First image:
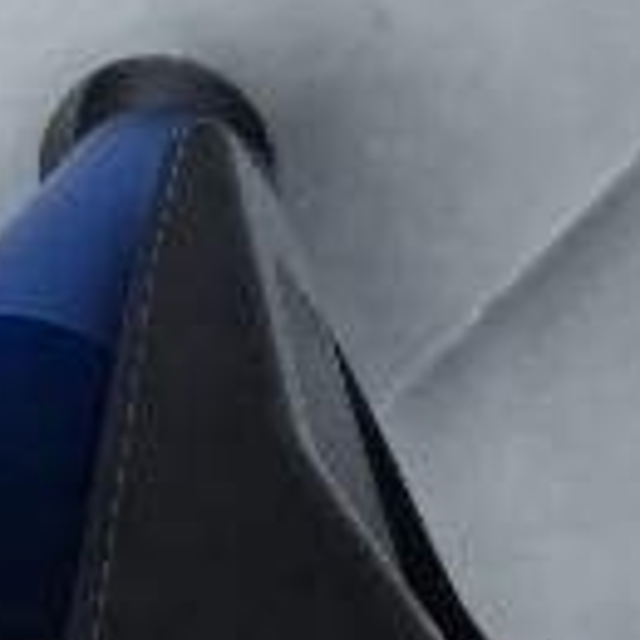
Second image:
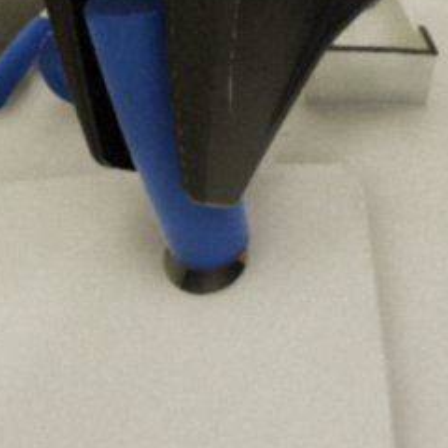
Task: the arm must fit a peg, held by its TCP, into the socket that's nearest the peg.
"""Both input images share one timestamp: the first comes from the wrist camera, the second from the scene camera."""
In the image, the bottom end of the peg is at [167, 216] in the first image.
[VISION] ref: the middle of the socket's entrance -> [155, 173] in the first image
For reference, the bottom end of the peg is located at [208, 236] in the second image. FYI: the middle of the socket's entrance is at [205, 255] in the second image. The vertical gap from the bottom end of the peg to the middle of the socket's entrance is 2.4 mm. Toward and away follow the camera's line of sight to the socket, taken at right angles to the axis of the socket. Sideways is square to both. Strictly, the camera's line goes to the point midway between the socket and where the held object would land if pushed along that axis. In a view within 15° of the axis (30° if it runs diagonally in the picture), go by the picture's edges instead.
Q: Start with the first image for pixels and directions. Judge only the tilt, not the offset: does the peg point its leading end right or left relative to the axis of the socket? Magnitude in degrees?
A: 0 degrees
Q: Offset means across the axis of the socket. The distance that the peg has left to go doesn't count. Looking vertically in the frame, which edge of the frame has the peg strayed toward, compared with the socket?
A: The bottom edge
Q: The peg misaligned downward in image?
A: Yes
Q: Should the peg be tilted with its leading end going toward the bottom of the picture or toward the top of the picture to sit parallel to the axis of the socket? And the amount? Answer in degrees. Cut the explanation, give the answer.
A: down, 1 degree
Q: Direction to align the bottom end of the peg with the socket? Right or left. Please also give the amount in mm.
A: left, 1.2 mm
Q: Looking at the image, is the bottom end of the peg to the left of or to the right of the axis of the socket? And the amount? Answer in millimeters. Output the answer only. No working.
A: right, 1.2 mm
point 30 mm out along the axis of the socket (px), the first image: [75, 285]
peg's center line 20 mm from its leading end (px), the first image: [118, 299]
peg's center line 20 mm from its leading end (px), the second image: [189, 163]
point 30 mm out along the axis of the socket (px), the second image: [167, 141]
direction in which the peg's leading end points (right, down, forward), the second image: [-0.05, 0.56, 0.83]
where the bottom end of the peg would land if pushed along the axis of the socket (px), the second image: [211, 243]
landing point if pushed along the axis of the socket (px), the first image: [172, 208]
